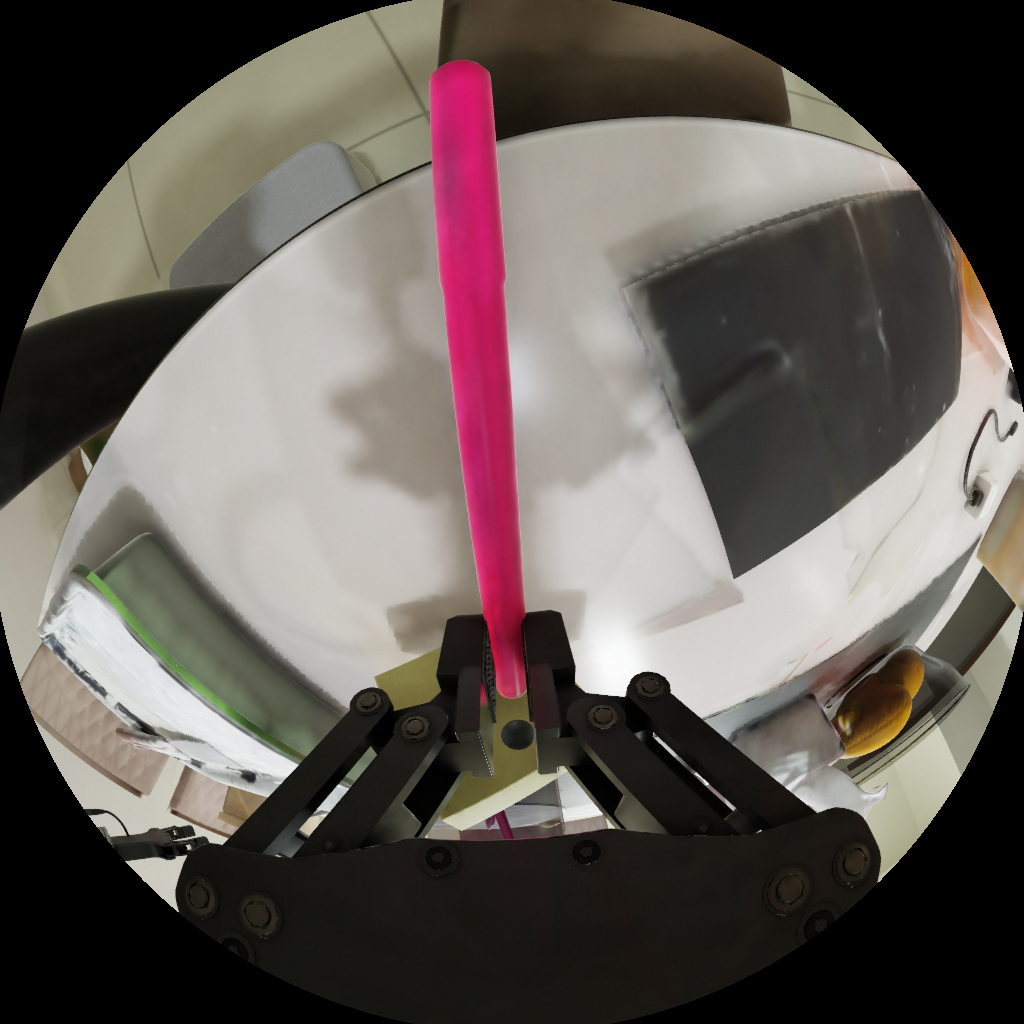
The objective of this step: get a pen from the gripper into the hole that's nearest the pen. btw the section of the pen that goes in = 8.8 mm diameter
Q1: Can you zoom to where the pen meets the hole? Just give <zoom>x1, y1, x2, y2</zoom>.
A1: <zoom>400, 570, 610, 780</zoom>
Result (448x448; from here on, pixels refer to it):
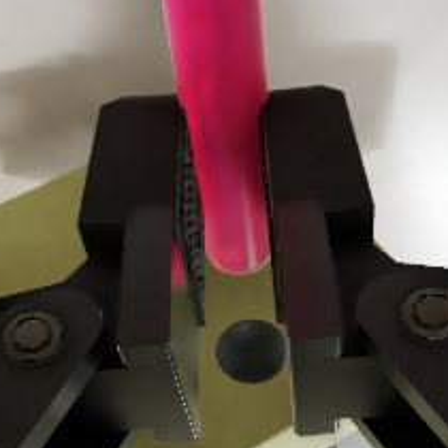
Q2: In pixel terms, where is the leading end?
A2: (240, 253)
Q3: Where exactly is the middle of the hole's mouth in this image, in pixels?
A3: (252, 351)
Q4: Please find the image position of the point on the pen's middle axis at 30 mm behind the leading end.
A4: (221, 86)
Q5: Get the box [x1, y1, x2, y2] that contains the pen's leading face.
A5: [208, 227, 273, 280]
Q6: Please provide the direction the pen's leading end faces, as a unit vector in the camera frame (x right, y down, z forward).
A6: [0.06, 0.88, 0.48]
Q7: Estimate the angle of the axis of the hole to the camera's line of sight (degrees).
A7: 21°
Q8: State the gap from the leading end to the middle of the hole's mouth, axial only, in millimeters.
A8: 25.3 mm
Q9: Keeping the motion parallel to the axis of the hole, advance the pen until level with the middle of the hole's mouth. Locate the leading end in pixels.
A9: (250, 328)
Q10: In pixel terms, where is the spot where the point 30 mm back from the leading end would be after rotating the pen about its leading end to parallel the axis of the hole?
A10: (222, 107)
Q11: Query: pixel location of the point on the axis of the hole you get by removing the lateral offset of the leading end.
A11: (242, 280)
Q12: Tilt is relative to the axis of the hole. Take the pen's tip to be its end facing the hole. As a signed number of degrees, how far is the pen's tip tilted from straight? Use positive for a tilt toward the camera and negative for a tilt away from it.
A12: +5°
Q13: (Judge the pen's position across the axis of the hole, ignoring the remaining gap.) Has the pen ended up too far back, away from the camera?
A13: Yes
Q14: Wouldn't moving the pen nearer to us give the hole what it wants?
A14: Yes
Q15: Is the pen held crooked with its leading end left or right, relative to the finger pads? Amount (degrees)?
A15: 0°
